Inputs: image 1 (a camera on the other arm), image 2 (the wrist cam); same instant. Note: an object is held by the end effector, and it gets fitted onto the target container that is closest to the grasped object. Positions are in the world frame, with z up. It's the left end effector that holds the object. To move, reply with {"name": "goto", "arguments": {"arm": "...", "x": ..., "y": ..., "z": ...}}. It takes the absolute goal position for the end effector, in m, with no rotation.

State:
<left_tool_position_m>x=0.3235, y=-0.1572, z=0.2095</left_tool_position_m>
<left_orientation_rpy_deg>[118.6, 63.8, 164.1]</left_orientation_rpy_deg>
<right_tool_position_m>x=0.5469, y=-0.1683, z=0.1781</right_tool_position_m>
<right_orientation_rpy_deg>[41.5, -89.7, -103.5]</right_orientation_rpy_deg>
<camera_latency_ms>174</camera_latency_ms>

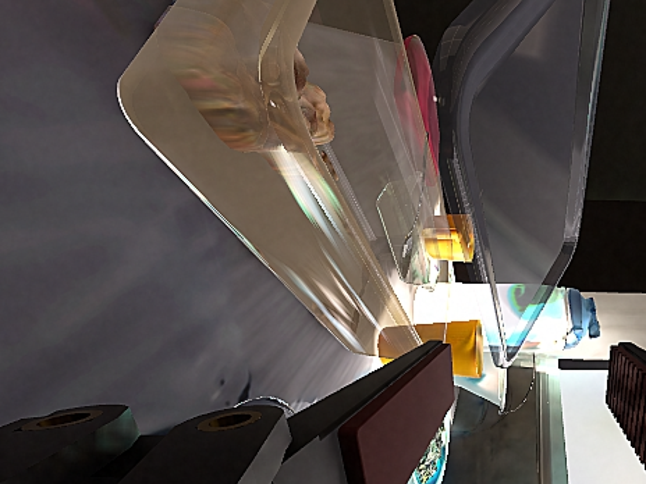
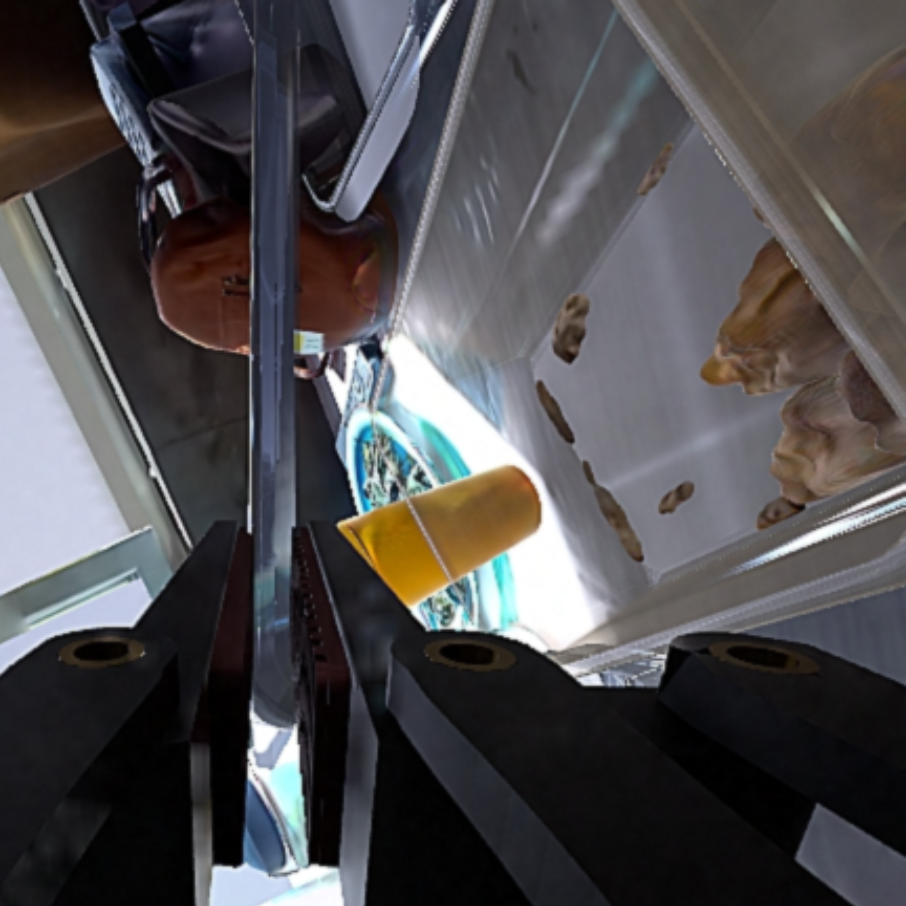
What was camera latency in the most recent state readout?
174 ms
